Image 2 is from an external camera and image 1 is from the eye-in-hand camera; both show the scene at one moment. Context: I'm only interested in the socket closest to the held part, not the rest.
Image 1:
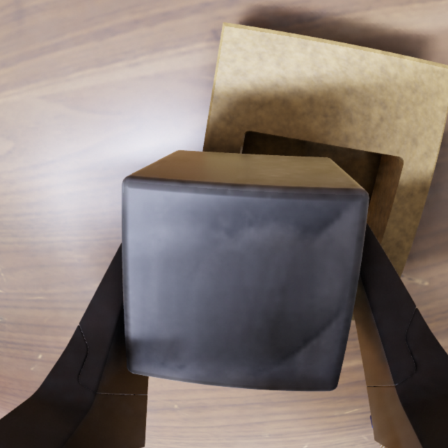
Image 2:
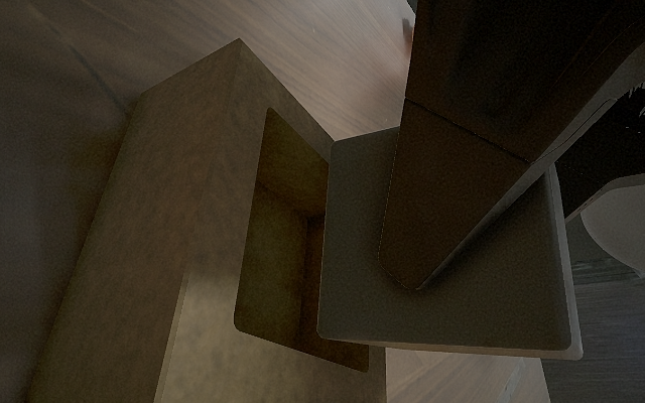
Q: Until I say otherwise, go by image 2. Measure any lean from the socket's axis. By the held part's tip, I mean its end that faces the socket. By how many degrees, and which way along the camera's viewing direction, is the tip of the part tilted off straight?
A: 2° away from the camera
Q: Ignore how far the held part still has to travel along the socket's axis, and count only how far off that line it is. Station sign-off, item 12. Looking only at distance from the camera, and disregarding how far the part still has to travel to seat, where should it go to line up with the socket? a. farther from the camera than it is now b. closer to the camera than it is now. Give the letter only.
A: b
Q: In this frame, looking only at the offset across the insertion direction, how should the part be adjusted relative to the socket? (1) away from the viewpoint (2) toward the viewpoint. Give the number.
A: 2
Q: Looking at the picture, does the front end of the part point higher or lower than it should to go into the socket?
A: higher
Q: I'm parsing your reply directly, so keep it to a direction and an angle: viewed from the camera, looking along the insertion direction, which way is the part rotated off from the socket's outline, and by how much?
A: counterclockwise 8°
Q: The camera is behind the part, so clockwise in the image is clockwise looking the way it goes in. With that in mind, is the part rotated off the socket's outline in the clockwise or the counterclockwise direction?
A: It's rotated off in the counterclockwise direction.
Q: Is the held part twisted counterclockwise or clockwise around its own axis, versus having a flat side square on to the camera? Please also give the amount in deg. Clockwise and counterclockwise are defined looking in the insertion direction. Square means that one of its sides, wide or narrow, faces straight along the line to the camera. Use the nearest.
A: Clockwise, 15°
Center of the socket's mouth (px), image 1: (309, 222)
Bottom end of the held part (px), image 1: (248, 229)
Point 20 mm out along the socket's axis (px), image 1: (315, 247)
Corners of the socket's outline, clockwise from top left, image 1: (243, 129), (405, 157), (362, 297), (216, 276)
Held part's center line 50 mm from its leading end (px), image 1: (237, 295)
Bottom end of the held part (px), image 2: (367, 254)
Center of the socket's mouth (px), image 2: (321, 246)
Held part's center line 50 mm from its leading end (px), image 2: (547, 241)
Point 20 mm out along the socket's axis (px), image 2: (388, 232)
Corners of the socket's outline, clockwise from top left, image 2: (267, 103), (368, 202), (368, 374), (231, 328)
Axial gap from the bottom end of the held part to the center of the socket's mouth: 0.4 cm
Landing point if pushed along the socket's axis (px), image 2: (357, 255)
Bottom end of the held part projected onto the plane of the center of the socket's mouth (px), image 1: (249, 225)
